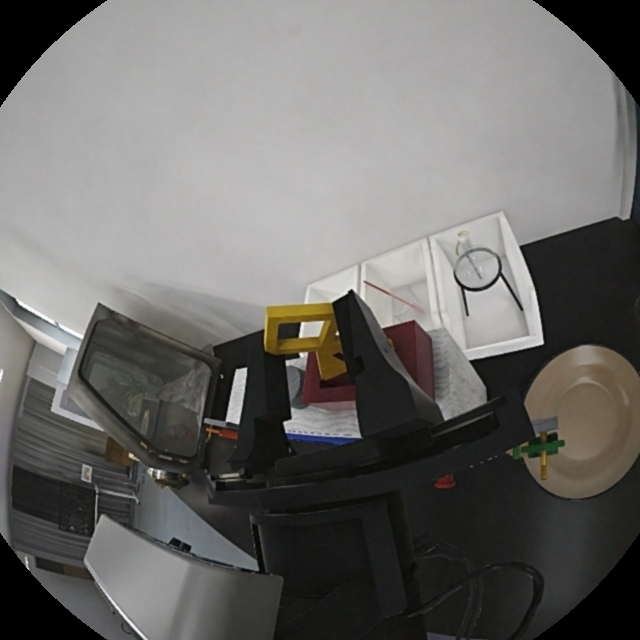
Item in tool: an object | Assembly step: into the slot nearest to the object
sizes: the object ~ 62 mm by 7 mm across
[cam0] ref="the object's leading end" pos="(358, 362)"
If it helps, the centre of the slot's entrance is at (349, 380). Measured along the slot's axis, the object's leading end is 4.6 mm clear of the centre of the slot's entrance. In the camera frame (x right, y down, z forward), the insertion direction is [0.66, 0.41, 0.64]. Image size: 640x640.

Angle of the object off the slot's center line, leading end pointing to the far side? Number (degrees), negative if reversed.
9.4
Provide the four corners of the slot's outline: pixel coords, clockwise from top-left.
(319, 380), (385, 371), (384, 381), (319, 388)
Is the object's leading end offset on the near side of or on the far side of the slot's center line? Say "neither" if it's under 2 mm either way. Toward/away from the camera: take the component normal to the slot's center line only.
near side
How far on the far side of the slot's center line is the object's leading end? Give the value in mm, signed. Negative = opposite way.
-3.4
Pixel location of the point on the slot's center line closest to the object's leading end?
(346, 379)
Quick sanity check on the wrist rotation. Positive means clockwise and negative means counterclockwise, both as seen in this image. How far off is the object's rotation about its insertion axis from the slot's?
-17.3°
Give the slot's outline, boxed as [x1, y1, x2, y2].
[319, 371, 385, 388]
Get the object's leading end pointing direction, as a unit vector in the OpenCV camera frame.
[0.55, 0.36, 0.75]
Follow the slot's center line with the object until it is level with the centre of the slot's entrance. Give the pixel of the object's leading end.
(361, 363)
